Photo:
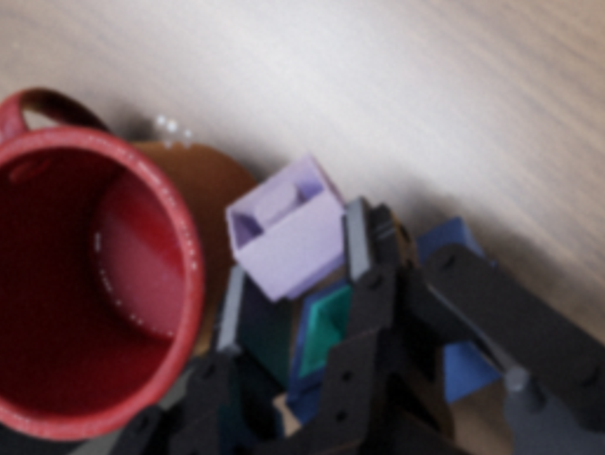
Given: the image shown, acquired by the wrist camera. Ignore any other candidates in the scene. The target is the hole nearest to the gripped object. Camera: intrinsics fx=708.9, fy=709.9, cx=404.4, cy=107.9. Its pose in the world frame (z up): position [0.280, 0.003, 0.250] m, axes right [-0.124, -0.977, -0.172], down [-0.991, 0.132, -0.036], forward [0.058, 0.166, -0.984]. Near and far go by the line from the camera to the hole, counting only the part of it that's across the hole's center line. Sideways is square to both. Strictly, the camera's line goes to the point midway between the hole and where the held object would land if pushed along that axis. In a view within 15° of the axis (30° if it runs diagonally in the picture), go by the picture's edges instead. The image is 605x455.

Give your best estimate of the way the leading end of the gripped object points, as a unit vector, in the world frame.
[-0.80, -0.32, -0.50]
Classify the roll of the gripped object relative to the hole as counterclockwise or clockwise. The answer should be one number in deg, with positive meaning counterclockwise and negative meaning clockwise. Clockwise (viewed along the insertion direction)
14
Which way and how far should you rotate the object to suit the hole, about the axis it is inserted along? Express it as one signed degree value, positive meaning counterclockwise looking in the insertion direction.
-14°
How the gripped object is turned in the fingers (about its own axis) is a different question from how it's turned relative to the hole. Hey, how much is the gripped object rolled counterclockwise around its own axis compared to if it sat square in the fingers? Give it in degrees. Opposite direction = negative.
13
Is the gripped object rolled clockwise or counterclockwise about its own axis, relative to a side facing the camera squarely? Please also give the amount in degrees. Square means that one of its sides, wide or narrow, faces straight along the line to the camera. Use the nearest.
8° clockwise
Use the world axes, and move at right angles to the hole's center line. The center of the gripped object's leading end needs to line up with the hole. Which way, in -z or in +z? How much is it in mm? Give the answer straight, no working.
0.1 mm +z
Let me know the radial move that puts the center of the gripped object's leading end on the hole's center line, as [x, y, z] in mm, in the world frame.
[-0.1, 0.2, 0.1]
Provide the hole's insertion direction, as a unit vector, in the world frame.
[-0.86, -0.34, -0.38]
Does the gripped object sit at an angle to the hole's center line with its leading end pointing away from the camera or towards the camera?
Away
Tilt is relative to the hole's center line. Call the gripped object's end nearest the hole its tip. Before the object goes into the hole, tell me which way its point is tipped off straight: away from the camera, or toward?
Away
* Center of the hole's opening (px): [357, 311]
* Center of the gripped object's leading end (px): [318, 255]
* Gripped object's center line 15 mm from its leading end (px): [291, 220]
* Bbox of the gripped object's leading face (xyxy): [276, 212, 364, 303]
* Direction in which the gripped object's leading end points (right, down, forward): [0.50, 0.77, 0.40]
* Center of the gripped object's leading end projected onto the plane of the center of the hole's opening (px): [357, 310]
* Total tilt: 8°
